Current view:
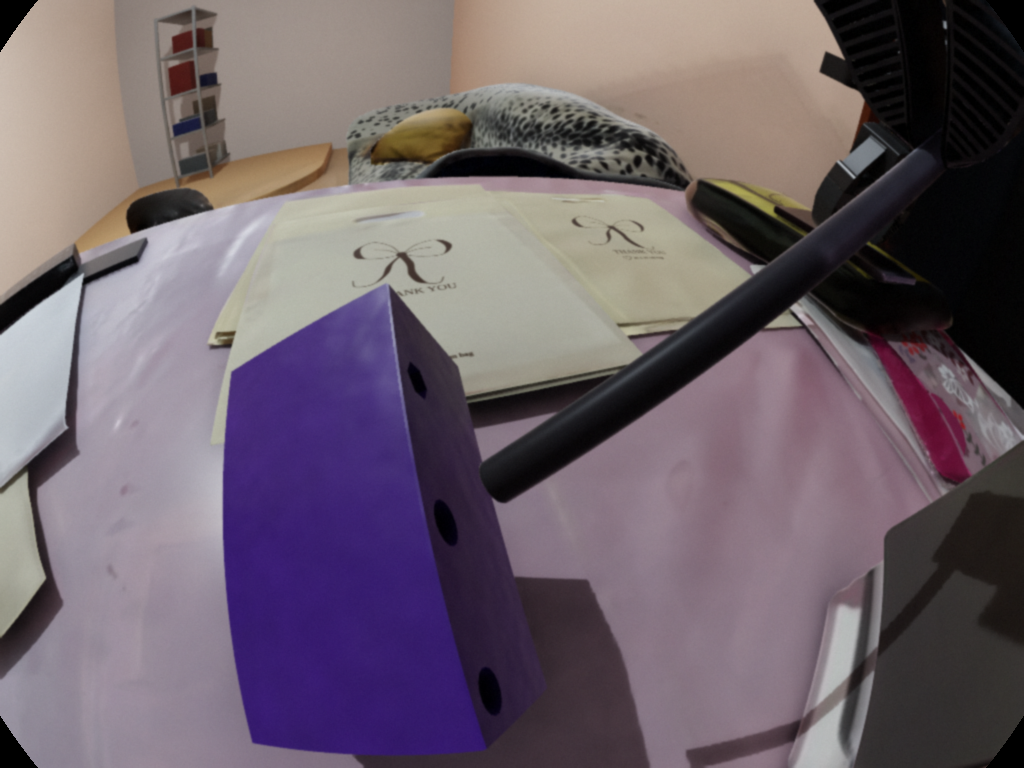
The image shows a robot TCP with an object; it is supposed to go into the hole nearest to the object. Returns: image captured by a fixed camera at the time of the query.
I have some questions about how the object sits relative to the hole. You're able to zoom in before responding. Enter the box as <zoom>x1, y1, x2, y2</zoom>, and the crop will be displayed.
<zoom>360, 300, 730, 670</zoom>
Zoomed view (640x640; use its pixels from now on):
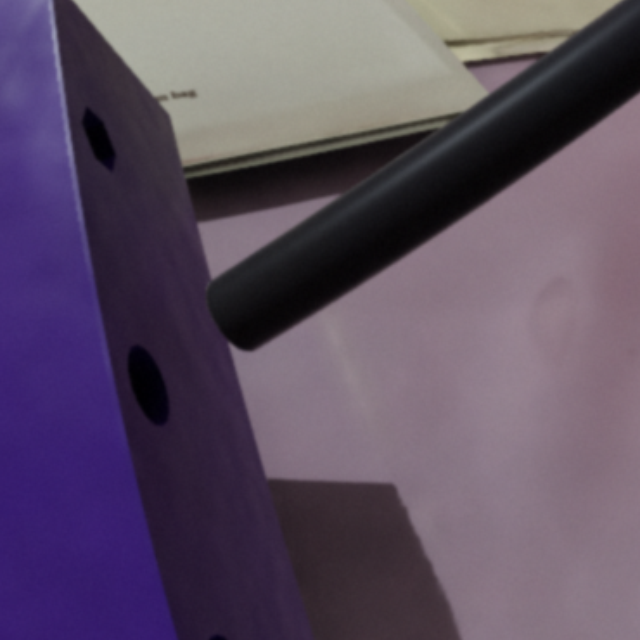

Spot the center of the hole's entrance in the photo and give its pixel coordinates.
(149, 385)

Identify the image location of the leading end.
(225, 320)

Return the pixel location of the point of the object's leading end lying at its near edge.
(211, 324)

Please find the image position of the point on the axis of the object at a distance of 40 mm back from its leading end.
(580, 82)

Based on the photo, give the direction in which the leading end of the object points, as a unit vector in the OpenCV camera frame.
[-0.81, 0.56, 0.16]

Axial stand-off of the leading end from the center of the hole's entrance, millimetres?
12.8 mm

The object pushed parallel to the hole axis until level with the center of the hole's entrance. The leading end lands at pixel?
(109, 359)

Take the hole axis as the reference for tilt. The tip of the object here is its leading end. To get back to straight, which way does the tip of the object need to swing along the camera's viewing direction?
Toward the camera

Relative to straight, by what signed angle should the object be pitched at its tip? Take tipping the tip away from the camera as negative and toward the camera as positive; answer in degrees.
+5°

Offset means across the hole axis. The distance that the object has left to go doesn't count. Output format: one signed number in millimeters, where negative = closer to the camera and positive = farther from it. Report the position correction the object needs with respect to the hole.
7.7

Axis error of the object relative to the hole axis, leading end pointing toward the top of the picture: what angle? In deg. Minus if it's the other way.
-11

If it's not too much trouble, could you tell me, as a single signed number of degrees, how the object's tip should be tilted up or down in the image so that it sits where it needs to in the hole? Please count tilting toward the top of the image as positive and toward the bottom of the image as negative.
+11°
